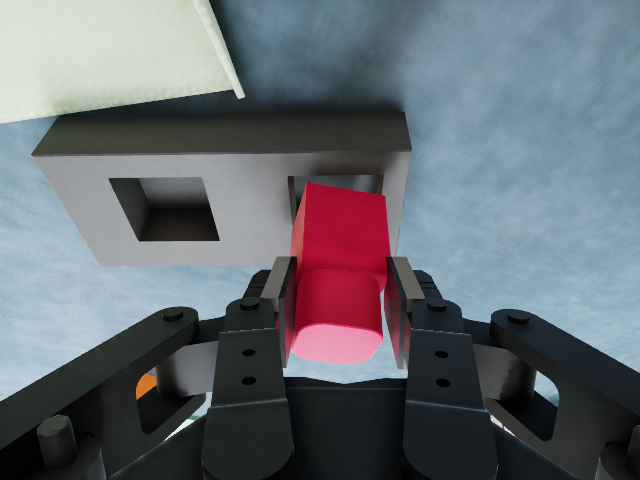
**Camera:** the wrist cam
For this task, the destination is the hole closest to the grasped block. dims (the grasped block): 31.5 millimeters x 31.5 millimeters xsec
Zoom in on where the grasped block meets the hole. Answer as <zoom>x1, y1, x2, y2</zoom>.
<zoom>200, 120, 500, 420</zoom>
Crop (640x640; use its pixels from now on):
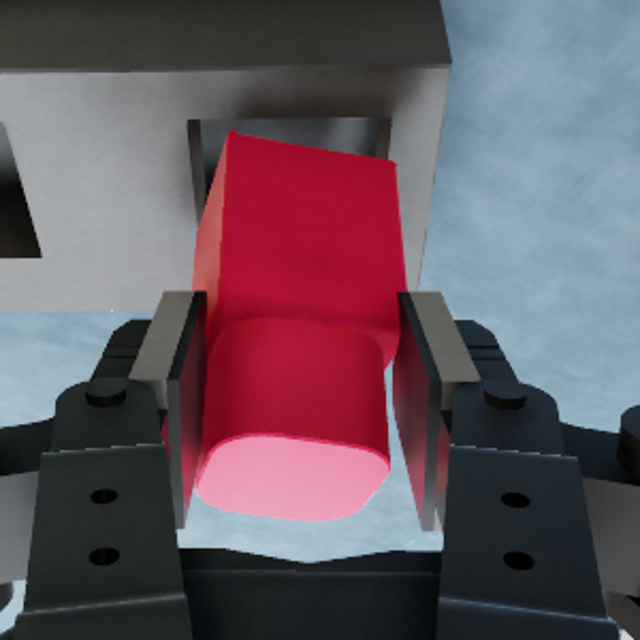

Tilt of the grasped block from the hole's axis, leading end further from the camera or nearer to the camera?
nearer

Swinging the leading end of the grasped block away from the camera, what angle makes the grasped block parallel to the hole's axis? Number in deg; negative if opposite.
4

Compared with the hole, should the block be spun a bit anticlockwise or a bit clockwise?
anticlockwise

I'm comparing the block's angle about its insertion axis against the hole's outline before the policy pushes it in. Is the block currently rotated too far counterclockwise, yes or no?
No.

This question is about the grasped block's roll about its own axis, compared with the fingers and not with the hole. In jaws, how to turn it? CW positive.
-15°

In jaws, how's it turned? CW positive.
+15°
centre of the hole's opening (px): [289, 192]
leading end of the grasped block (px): [291, 201]
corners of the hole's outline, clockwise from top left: [185, 119], [392, 117], [378, 256], [200, 257]
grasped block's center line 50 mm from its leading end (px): [290, 436]
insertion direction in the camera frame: [0.02, -0.74, 0.67]
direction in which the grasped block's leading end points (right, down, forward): [0.02, -0.78, 0.62]
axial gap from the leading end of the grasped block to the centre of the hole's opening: 4 mm
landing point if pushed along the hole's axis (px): [291, 186]
